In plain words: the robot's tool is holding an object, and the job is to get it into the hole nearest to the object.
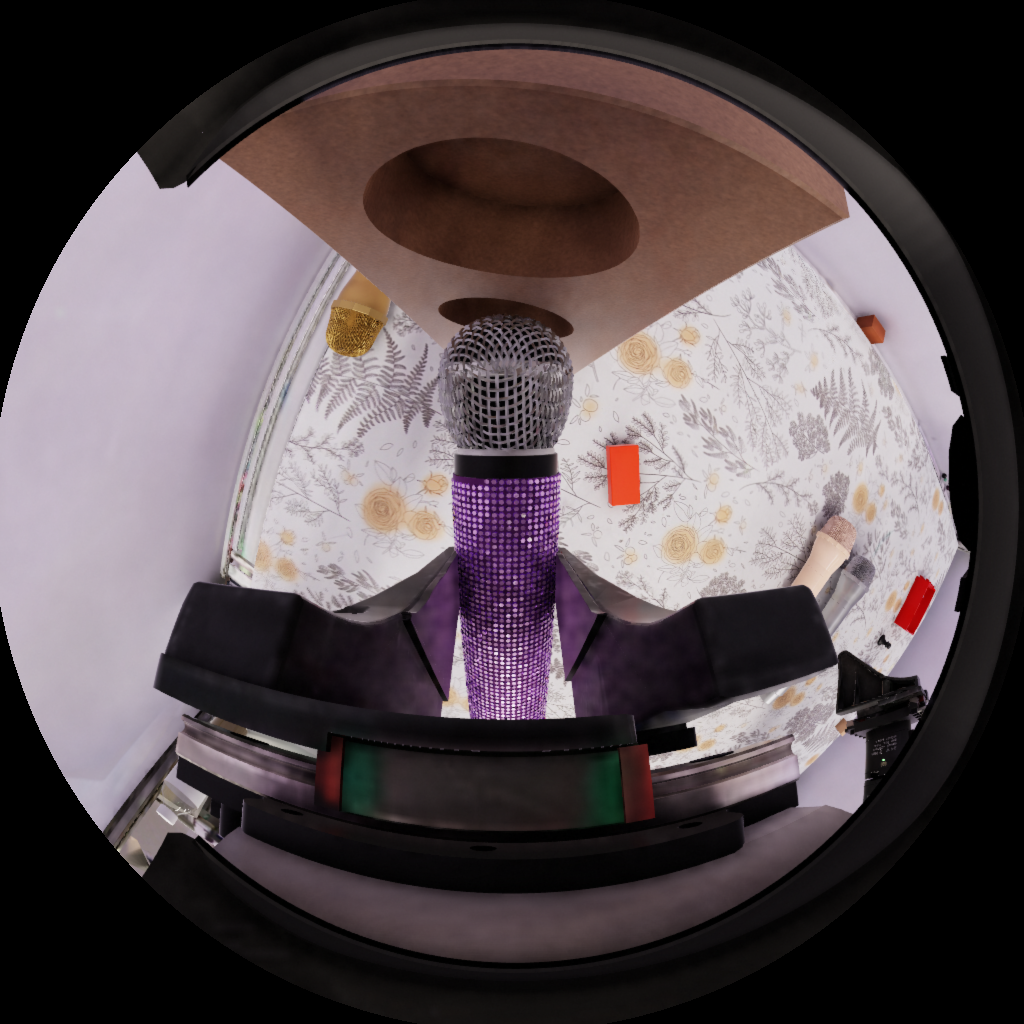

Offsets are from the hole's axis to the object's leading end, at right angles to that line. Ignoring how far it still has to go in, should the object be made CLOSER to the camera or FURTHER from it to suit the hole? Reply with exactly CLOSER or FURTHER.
FURTHER
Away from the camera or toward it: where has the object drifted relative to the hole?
Toward it
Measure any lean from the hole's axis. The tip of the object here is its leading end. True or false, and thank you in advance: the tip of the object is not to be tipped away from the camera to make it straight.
True
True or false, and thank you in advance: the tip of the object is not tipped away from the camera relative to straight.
False
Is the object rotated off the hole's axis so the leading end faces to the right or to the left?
Left
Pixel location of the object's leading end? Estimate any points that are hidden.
(505, 317)
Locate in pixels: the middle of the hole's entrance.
(505, 320)
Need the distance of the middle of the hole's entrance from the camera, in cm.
15.1 cm
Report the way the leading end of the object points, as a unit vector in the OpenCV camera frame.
[0.00, -0.97, -0.23]
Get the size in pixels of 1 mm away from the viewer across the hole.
0.6
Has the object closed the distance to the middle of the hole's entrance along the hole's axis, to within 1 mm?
Yes
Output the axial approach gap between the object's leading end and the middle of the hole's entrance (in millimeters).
1 mm
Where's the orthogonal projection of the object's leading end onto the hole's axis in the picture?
(505, 322)
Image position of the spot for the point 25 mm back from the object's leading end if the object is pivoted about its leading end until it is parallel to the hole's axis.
(494, 378)
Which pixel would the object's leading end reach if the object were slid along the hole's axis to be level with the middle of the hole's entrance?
(506, 315)
